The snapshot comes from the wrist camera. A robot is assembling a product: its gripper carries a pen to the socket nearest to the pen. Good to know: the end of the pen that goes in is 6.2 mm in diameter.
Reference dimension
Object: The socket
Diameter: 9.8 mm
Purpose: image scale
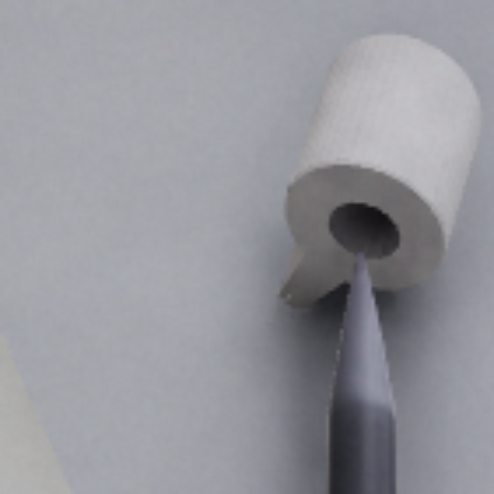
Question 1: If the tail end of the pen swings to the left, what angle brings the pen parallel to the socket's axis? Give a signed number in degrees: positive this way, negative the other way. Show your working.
Leading end at (360, 253)
30 mm back along its center line: (362, 452)
If it were straight, that would be at (300, 445)
The difference has a component of 60.6 px to the right
At about 7.92 px/mm, that's 60.6 / 7.92 = 7.7 mm
Its tail end leans asin(7.7 / 30) = 15° that way, so its leading end points to the left
Answer: 15
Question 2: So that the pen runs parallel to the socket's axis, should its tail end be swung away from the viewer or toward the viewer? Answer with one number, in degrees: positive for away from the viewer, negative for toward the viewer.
3
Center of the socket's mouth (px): (364, 231)
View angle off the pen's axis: 50°
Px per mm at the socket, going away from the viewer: 5.2
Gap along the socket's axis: 1.9 mm
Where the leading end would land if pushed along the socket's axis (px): (363, 242)
